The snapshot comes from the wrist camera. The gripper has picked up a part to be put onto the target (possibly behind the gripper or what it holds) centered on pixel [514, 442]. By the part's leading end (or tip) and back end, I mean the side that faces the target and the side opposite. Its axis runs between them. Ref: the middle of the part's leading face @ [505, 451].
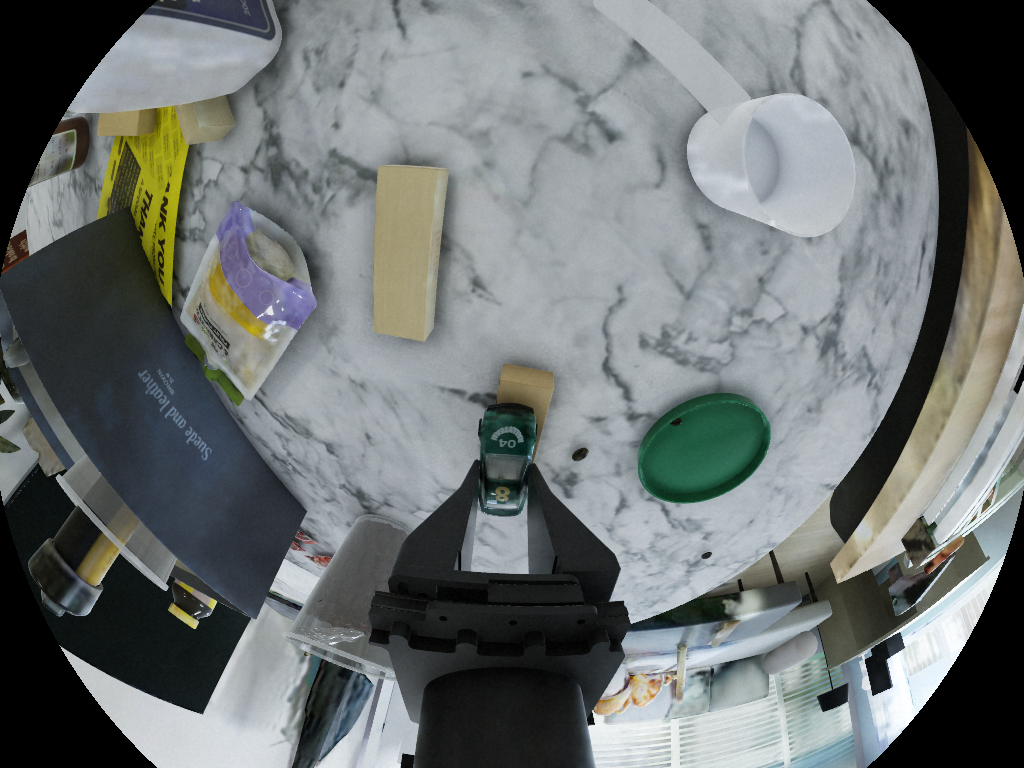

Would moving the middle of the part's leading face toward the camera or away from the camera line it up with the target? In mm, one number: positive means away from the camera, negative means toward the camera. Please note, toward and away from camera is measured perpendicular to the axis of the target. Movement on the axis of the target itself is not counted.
-4.1
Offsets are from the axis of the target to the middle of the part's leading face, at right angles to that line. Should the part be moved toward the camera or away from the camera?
toward the camera
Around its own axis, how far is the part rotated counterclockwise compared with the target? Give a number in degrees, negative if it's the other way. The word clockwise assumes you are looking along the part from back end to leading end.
4
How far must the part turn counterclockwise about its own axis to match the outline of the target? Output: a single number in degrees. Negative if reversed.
-4
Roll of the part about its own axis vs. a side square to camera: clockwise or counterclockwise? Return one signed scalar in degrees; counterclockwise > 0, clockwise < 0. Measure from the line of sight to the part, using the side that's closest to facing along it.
-3
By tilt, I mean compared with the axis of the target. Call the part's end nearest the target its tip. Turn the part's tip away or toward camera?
toward
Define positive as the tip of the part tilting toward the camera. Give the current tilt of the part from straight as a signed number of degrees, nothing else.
-3
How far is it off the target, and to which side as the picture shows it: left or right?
3.9 mm to the left
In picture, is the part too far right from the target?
No
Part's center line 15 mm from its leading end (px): [505, 472]
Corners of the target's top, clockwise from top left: [498, 378], [554, 388], [526, 490], [483, 482]
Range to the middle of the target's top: 18.7 cm
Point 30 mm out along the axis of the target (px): [507, 487]
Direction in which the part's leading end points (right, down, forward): [-0.01, -0.54, 0.84]
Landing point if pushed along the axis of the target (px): [506, 446]
